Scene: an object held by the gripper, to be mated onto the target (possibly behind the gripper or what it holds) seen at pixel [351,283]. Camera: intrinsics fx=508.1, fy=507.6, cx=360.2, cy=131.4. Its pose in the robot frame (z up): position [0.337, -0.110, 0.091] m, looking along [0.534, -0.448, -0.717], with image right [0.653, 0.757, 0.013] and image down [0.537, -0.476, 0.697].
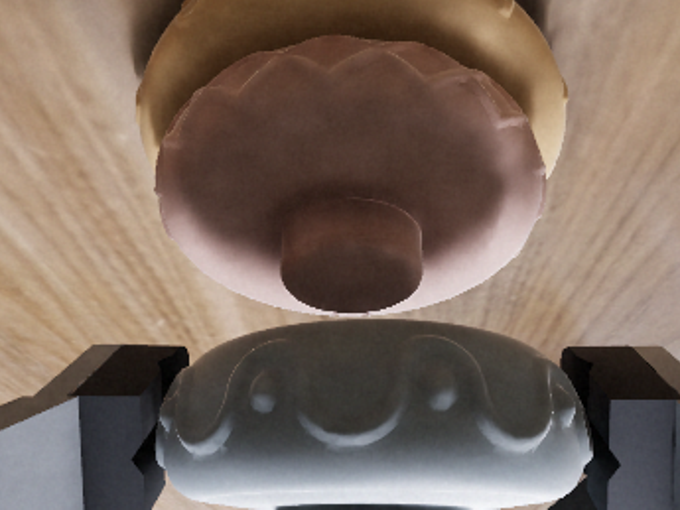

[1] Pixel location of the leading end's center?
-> (371, 370)
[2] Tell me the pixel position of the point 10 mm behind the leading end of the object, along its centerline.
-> (372, 442)
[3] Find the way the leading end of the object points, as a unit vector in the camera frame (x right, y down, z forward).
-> [0.00, -0.78, 0.63]
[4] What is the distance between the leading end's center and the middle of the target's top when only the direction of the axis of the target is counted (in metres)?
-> 0.014 m
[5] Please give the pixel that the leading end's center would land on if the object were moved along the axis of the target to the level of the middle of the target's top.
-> (369, 288)
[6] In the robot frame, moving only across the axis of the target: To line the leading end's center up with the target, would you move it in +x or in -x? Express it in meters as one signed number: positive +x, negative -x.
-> -0.004
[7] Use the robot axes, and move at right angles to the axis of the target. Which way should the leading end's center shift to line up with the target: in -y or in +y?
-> -y
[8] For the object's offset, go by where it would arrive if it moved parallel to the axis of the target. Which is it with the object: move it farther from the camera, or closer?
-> Move it closer to the camera, 2 mm.
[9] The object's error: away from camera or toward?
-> Away from the camera.
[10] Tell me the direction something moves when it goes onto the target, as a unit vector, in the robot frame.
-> [0.00, 0.00, -1.00]
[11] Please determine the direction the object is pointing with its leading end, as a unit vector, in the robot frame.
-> [-0.08, 0.09, -0.99]
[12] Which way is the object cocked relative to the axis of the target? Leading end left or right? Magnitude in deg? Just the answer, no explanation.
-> Right, 1 deg
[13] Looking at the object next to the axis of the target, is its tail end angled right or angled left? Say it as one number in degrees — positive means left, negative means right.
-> 1
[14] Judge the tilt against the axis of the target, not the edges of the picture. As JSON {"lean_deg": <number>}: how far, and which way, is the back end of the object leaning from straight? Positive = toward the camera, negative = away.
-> {"lean_deg": -7}
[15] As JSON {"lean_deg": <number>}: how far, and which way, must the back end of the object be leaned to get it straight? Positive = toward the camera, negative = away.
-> {"lean_deg": 7}
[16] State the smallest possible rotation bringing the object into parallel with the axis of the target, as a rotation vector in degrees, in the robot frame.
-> [-5, -5, 0]
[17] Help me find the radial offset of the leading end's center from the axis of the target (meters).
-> 0.004 m
